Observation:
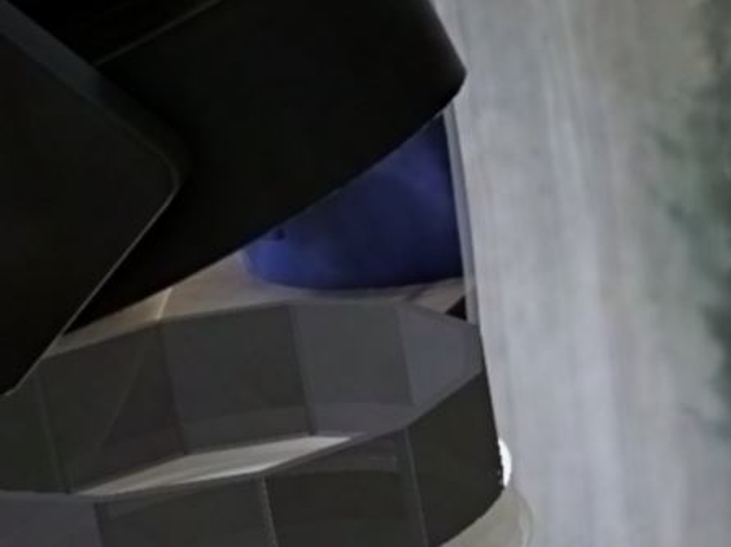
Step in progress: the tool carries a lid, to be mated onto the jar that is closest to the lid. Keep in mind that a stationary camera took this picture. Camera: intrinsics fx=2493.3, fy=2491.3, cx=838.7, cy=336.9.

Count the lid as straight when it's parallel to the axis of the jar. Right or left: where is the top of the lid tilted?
left
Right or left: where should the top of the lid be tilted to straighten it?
right
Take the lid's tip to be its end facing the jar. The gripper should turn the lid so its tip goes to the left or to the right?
So the tip goes to the left.
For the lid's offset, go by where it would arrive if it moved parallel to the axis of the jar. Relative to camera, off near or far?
Far
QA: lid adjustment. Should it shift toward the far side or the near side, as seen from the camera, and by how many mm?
Near side, 2 mm
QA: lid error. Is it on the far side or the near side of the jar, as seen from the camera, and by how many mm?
Far side, 2 mm
